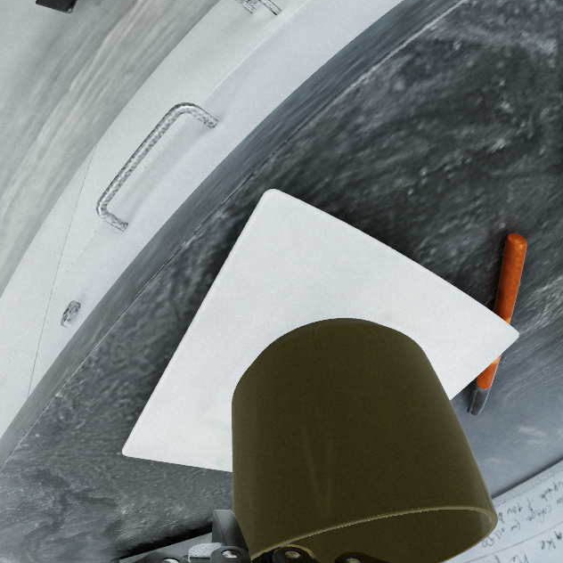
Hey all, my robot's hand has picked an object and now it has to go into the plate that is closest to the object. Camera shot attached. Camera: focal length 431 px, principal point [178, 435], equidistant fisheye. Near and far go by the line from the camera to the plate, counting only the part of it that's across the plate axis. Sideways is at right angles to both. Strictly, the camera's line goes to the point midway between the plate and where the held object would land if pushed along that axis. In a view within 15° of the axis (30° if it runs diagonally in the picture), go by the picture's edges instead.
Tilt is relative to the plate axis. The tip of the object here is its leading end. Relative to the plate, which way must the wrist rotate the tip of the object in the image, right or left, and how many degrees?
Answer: Left, 3.4 degrees
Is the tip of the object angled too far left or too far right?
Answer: Too far right
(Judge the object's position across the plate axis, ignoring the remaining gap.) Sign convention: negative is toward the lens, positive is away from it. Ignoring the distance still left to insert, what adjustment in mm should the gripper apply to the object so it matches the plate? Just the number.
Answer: 26.8
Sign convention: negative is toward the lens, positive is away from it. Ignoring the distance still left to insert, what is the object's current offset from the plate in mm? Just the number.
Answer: -26.8
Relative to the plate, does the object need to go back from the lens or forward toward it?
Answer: Back from the lens, 26.8 mm.
